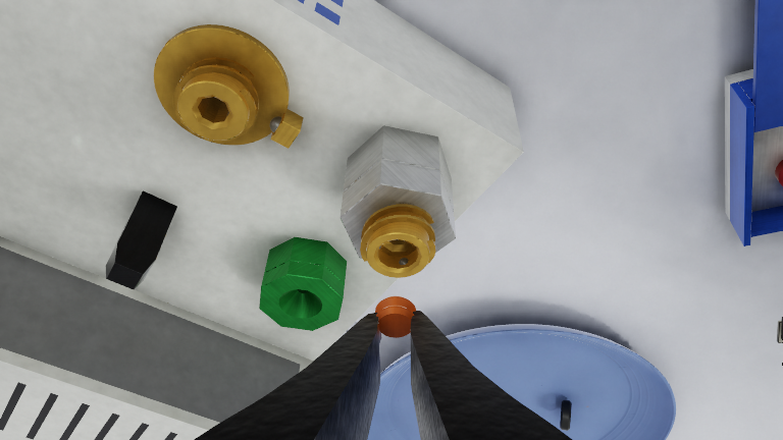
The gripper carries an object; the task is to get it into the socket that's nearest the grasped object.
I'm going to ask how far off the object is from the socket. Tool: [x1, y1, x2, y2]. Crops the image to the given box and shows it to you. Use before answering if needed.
[340, 200, 470, 330]
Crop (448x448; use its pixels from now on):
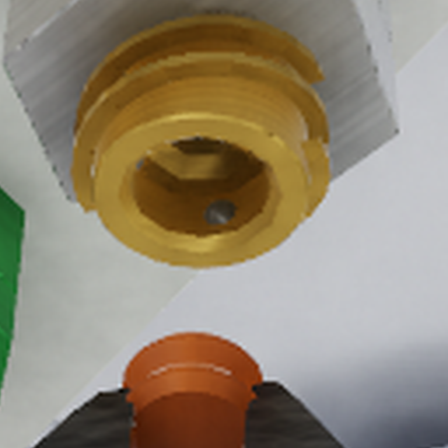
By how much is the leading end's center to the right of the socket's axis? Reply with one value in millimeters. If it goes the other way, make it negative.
-0.2
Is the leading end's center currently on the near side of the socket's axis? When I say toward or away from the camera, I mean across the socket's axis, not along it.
No
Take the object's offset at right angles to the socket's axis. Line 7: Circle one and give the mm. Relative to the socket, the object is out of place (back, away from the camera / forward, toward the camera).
Back, away from the camera, 2.0 mm
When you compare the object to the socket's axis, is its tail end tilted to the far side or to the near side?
Near side
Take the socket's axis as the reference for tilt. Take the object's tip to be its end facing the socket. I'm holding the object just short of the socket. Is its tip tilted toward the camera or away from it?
Away from the camera.
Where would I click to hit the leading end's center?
[193, 373]
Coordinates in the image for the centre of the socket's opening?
[199, 195]
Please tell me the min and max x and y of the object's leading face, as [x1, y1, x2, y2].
[123, 322, 263, 422]
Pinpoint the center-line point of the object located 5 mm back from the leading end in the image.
[192, 416]
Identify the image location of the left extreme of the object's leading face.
[123, 371]
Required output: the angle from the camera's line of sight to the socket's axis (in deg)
45 degrees
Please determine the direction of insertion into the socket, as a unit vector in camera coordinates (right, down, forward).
[0.02, -0.67, 0.74]
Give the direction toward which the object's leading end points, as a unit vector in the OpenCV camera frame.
[0.03, -0.61, 0.79]
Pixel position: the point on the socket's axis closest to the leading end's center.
[196, 358]
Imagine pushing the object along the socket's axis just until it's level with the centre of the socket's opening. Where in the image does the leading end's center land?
[197, 210]
